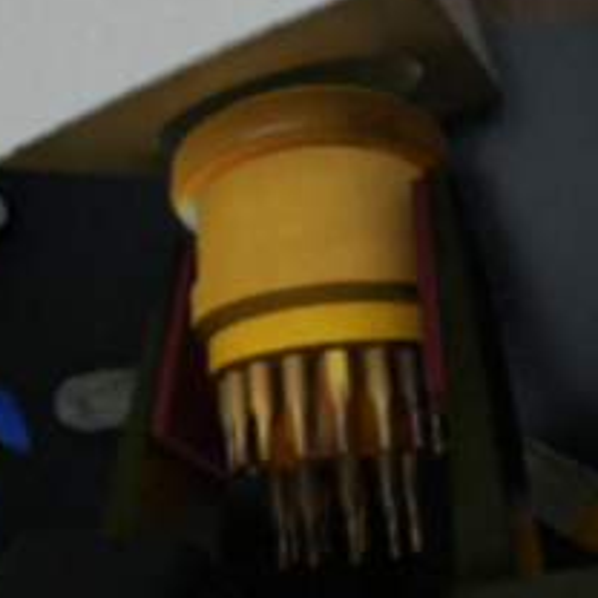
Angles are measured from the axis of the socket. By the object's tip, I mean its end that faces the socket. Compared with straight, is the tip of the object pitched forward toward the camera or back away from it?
The tip is pitched back away from the camera.
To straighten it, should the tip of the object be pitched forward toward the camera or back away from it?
The tip should be pitched forward toward the camera.
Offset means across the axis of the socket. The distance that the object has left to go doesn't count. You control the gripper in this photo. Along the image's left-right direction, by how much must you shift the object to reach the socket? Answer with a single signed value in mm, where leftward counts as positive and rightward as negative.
+1.2 mm
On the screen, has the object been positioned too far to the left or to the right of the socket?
It has been positioned too far to the right.
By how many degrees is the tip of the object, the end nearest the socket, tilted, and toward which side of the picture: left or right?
9° to the right
